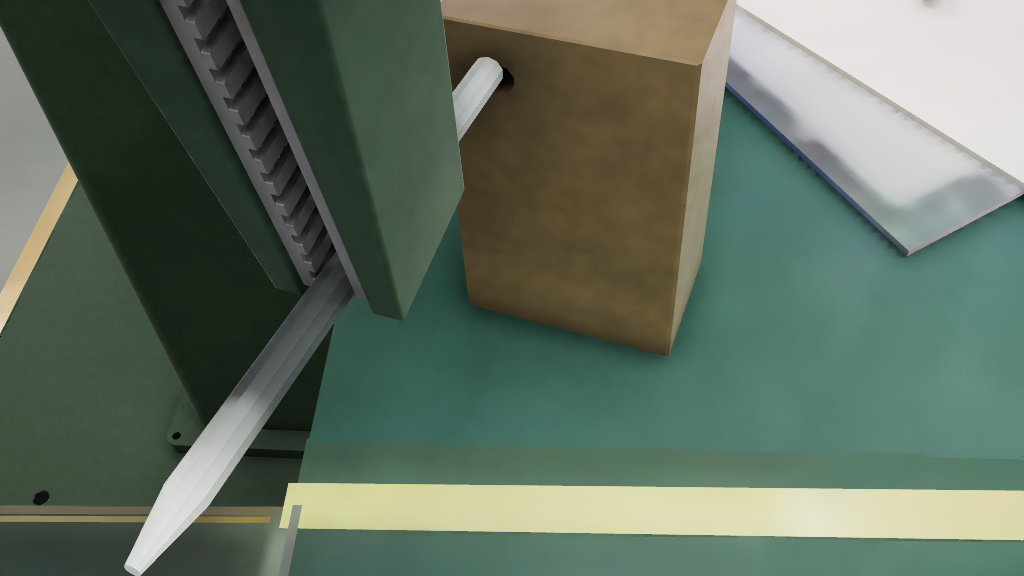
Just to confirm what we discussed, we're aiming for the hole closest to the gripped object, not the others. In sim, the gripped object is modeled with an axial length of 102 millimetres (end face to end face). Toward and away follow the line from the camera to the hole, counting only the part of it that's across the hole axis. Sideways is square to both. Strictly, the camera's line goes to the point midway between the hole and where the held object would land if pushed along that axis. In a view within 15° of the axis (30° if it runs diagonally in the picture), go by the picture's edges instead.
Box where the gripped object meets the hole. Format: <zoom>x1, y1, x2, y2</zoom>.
<zoom>410, 0, 550, 140</zoom>
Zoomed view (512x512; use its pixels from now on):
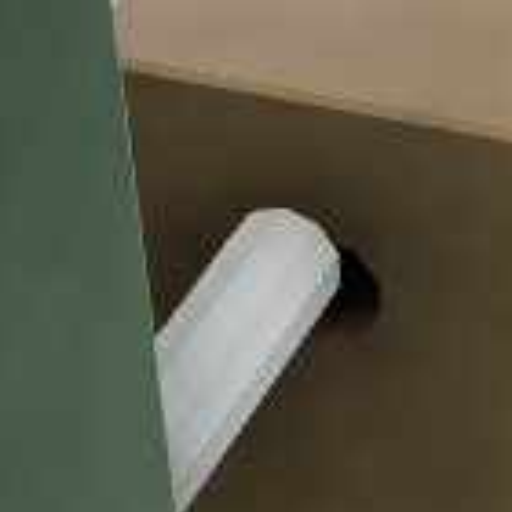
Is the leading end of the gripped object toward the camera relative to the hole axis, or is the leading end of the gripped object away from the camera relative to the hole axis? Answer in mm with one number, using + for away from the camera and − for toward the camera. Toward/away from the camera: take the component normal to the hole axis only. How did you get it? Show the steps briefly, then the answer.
Leading end at x=294, y=248, hole at x=319, y=288
Gap along the axis ≈ 2.6 mm
Pushed straight in, it lands at x=314, y=216
Its miss has a component of 58.1 px toward the camera
Scale that way ≈ 15.53 px/mm
Offset = 58.1 / 15.53 = 3.7 mm
=> -3.7
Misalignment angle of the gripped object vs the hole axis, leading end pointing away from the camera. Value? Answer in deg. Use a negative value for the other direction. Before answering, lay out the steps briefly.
If it were straight, the gripped object would be seen about 43° from end-on
It's seen about 39° from end-on
Its tail end leans 43 - 39 = 4° toward the camera, so its leading end points away from the camera
=> +4
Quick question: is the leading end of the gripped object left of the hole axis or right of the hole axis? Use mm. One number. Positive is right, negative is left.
-2.0
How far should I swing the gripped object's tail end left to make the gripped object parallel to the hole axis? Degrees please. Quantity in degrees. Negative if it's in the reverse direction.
-2
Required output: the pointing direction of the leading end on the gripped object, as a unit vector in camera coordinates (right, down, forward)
[0.35, -0.66, 0.67]
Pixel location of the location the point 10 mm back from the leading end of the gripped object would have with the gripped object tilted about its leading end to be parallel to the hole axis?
x=213, y=380
